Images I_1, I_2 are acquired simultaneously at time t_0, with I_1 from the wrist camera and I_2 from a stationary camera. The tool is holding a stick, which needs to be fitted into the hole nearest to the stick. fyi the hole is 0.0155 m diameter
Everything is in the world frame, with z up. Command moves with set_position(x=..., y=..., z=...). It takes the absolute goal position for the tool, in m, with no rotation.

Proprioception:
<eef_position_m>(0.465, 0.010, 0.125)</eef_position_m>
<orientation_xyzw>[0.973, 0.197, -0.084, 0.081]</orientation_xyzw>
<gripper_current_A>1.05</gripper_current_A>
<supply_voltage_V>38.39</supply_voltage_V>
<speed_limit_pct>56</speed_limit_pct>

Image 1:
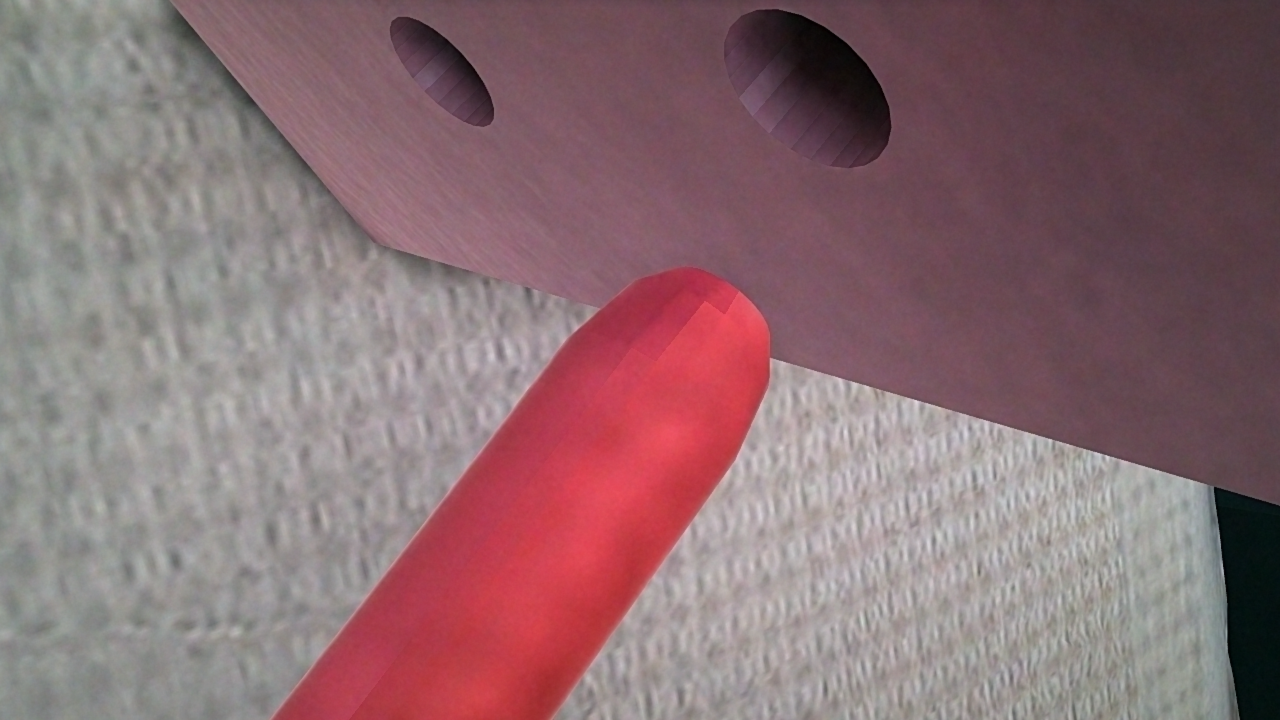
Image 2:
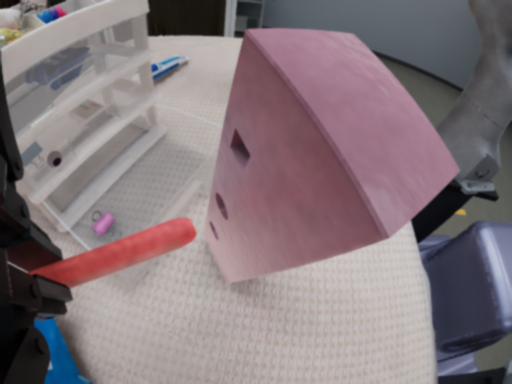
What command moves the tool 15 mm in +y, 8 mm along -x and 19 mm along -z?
set_position(x=0.457, y=0.025, z=0.106)
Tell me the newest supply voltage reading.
38.39 V
